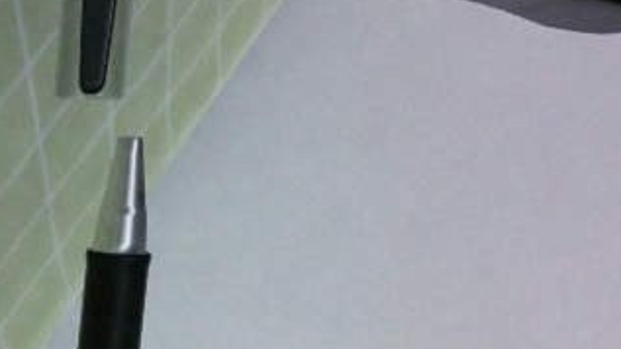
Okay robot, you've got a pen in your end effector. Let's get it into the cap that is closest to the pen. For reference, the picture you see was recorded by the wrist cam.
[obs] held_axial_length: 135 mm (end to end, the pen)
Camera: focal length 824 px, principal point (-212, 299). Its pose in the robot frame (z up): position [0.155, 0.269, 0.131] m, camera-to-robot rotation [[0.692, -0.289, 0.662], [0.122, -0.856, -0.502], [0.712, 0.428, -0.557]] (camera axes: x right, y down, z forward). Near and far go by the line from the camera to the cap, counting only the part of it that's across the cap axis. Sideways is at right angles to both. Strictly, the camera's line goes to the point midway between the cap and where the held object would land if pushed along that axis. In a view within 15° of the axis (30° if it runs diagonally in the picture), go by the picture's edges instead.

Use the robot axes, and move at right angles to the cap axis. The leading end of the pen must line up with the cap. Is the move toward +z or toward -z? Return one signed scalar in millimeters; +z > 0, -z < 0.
-7.1
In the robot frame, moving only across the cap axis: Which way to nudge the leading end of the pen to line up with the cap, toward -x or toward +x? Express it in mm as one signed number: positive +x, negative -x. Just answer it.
2.5
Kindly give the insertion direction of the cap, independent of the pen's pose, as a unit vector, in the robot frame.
[0.18, 0.94, -0.30]
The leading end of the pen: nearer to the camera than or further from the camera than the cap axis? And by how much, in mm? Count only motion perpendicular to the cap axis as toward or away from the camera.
Unclear from this view: probably between 14.0 mm nearer and 5.0 mm further. I'd look again from closer, or from another side.
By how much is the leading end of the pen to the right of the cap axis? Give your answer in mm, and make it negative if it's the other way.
5.9
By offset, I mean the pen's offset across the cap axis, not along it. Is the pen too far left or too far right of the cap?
right
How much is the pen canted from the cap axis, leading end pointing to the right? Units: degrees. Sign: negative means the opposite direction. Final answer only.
0
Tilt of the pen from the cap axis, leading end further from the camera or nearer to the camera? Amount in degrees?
1 deg further
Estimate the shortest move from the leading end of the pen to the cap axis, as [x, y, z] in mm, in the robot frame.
[2.5, -2.7, -7.1]
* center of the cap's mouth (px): (88, 98)
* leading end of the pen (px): (130, 137)
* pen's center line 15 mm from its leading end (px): (118, 248)
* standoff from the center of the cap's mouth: 5.3 mm
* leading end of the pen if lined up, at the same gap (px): (84, 136)
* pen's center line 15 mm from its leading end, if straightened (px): (119, 248)
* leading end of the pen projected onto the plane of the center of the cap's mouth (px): (134, 96)
